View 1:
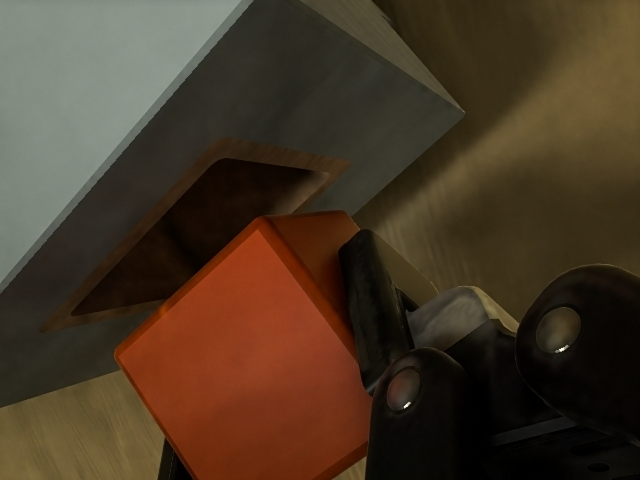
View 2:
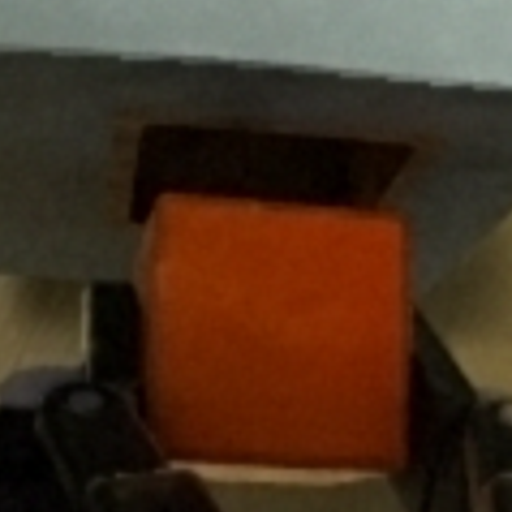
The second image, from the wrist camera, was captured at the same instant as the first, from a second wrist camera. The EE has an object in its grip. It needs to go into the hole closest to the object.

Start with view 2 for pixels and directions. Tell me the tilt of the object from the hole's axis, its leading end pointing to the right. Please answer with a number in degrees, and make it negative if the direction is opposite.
+1
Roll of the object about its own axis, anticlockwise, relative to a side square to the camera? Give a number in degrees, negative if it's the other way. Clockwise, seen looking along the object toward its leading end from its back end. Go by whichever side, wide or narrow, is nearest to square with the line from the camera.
-12
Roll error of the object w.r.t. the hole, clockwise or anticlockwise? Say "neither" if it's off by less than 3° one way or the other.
neither
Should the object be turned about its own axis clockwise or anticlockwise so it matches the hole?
anticlockwise
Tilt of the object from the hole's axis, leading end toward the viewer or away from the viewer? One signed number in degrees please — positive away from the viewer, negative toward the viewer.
-4
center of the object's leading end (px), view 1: [236, 271]
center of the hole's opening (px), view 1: [213, 238]
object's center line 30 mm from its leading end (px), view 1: [329, 400]
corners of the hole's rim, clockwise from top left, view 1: [218, 156], [334, 173], [209, 290], [65, 317]
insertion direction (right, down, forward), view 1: [-0.58, -0.78, 0.24]
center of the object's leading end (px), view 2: [261, 234]
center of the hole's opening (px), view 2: [260, 188]
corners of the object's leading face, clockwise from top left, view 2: [158, 186], [413, 210], [340, 272], [133, 254]
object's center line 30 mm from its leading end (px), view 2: [253, 416]
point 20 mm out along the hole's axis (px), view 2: [259, 302]
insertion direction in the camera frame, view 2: [0.08, -0.94, 0.34]
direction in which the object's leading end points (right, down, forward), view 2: [0.09, -0.96, 0.28]
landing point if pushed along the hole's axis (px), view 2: [261, 188]
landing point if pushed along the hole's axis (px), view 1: [213, 237]
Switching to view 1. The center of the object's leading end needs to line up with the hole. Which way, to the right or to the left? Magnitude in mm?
left, 0.2 mm
